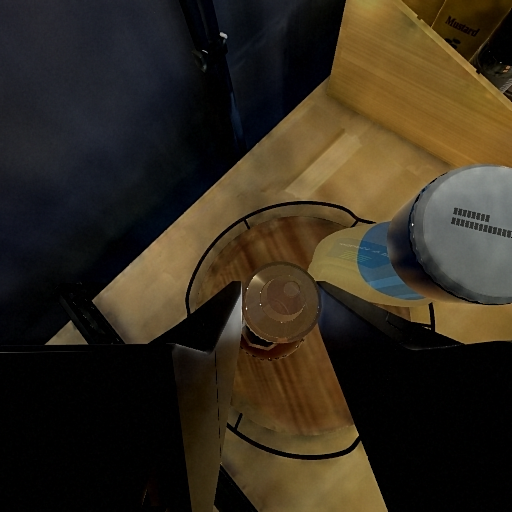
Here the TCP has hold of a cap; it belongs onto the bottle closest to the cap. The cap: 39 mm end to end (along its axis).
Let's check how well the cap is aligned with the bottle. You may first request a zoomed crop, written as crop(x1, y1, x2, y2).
crop(180, 230, 340, 390)
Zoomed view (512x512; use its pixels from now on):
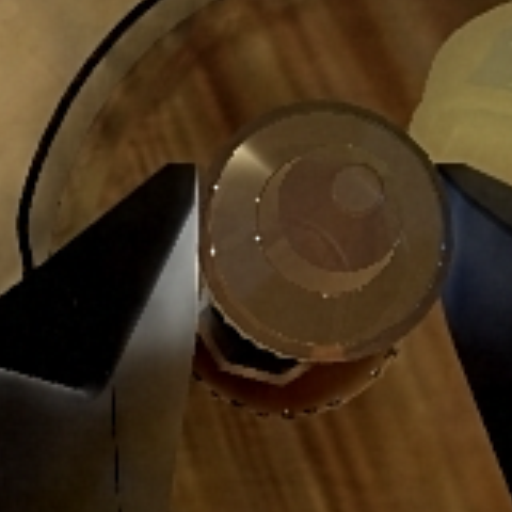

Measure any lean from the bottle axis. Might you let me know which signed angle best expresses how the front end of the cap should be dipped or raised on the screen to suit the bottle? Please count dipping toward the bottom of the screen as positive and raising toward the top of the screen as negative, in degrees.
-8.0°

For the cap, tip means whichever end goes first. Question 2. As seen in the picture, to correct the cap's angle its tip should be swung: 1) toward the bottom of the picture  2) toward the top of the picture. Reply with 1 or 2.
2

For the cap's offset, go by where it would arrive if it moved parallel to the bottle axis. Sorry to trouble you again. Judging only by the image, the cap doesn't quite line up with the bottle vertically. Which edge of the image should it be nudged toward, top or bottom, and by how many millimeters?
Bottom, 10 mm

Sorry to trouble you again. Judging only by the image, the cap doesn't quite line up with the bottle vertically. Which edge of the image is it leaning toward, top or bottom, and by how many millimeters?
Top, 10 mm

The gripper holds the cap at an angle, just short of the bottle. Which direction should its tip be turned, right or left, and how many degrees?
Right, 7.7 degrees

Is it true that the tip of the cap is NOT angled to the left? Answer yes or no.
no
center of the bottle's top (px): (267, 301)
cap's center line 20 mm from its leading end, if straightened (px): (305, 245)
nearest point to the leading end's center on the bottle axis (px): (256, 315)
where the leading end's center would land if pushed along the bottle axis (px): (313, 237)
